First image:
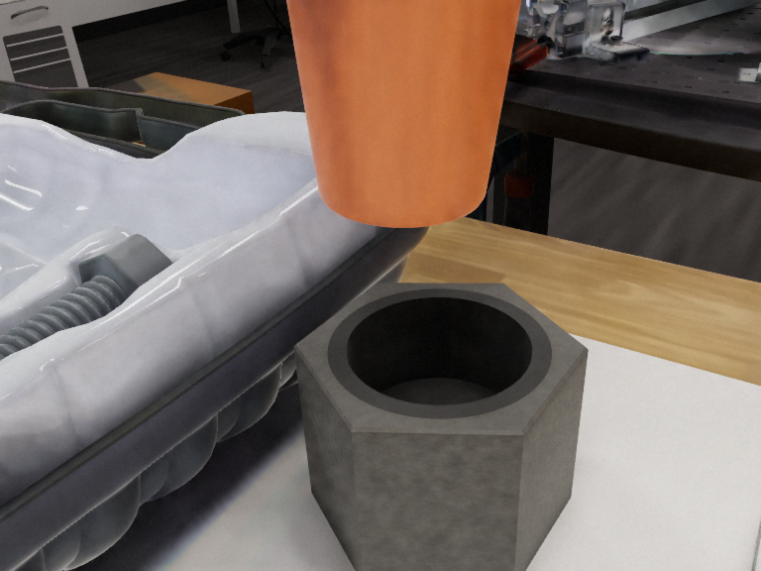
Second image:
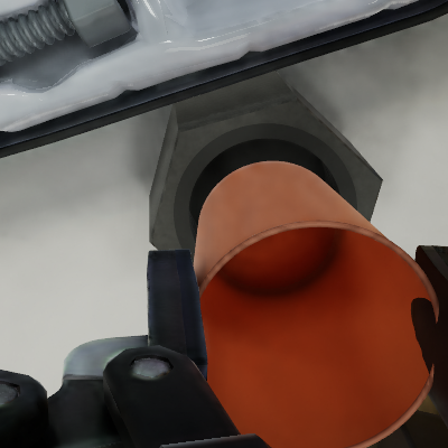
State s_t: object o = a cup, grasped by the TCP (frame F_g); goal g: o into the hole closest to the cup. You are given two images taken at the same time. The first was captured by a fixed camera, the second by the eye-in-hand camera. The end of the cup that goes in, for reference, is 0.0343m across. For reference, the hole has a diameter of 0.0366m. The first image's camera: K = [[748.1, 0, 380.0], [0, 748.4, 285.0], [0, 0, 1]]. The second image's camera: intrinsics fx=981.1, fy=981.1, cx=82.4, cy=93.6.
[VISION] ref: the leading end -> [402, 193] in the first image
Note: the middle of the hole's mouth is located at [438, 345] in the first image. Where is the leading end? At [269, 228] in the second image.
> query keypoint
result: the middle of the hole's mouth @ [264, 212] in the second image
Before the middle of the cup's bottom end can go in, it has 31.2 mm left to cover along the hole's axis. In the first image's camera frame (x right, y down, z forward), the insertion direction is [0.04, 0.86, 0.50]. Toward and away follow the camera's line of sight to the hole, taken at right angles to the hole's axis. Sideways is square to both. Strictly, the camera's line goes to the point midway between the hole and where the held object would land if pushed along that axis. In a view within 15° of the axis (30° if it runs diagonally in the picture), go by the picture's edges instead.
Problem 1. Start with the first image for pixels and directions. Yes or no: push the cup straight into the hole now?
No. Tilt the cup's rear end 2.3° left, pivoting on its leading end. Shift the cup 6 mm right and 3 mm towards the camera. Then guide it straight in.
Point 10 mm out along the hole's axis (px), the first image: [438, 302]
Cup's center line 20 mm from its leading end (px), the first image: [403, 82]
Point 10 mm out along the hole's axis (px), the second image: [269, 225]
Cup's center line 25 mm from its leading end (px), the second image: [288, 275]
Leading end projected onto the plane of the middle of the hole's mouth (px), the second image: [253, 186]
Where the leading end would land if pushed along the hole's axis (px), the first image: [406, 337]

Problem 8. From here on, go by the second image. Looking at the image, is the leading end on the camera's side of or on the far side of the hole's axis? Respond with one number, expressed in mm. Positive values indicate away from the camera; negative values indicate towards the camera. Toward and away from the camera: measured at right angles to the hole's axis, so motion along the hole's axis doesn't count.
-7

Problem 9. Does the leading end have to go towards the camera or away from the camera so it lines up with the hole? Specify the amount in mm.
7 mm away

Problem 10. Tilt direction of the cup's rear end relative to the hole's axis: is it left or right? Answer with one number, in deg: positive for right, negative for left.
0.4
